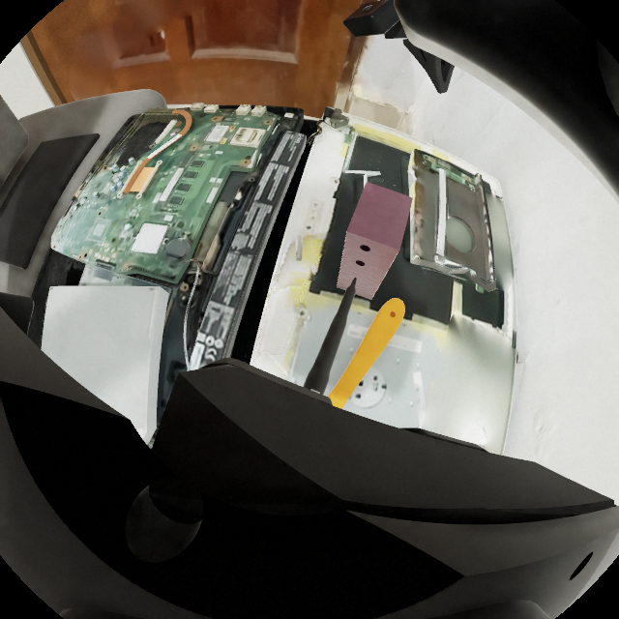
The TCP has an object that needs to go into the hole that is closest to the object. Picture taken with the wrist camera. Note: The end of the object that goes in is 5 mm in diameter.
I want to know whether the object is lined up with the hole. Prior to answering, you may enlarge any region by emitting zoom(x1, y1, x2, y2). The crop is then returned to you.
zoom(300, 210, 420, 330)
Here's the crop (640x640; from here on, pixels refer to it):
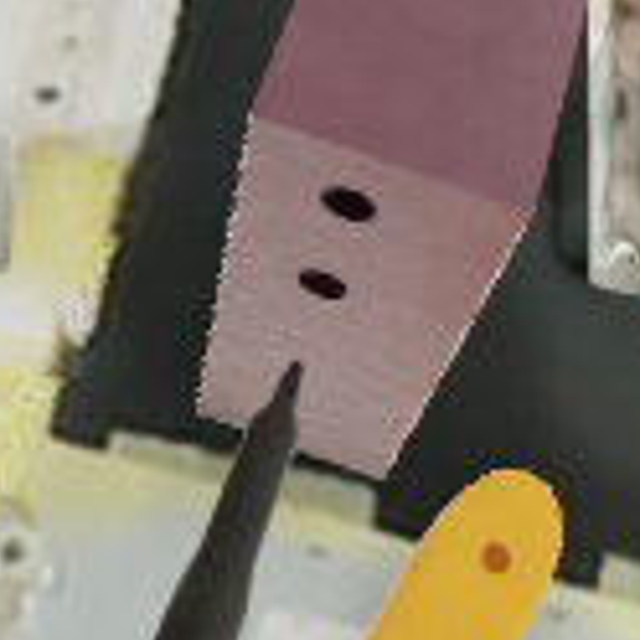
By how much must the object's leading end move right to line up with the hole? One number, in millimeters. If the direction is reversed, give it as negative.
-0.4
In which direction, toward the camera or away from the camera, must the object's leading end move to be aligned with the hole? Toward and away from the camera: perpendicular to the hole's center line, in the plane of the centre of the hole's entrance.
Away
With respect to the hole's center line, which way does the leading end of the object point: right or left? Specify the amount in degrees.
0°
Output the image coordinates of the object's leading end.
[297, 364]
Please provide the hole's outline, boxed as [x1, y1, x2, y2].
[321, 187, 376, 222]
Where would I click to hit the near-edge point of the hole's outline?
[353, 190]
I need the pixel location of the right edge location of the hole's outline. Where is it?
[376, 214]
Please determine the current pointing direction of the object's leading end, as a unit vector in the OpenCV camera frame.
[0.36, -0.87, 0.34]
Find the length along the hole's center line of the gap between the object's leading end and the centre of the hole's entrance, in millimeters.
20.2 mm
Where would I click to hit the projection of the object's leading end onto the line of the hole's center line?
[286, 380]
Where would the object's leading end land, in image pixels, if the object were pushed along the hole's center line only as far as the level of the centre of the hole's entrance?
[359, 185]
